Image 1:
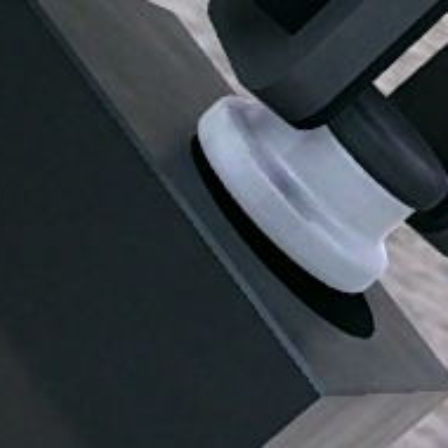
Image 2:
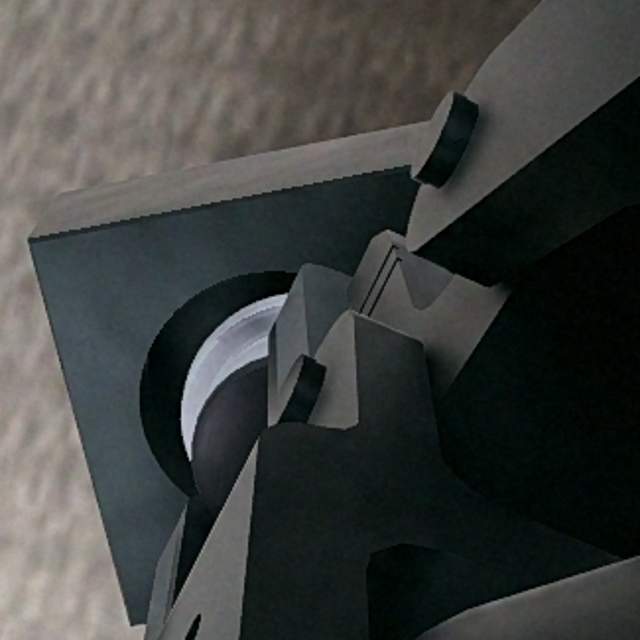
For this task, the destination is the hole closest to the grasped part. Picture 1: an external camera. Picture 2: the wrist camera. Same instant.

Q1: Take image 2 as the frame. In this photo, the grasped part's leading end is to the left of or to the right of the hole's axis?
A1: right
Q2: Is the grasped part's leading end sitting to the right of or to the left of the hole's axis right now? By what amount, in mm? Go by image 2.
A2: right, 2.8 mm
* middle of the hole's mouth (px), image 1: (285, 235)
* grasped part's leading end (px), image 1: (278, 208)
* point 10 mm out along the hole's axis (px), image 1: (362, 169)
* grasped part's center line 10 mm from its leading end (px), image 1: (353, 141)
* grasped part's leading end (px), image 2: (305, 407)
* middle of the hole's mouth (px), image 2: (275, 402)
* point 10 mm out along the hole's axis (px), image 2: (273, 441)
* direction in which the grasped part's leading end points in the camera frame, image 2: [-0.04, -0.31, 0.95]
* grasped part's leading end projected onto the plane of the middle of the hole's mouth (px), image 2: (305, 403)
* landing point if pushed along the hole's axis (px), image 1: (271, 214)
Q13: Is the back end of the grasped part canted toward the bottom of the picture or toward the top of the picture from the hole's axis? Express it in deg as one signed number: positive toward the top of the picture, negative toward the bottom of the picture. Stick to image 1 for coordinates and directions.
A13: 1
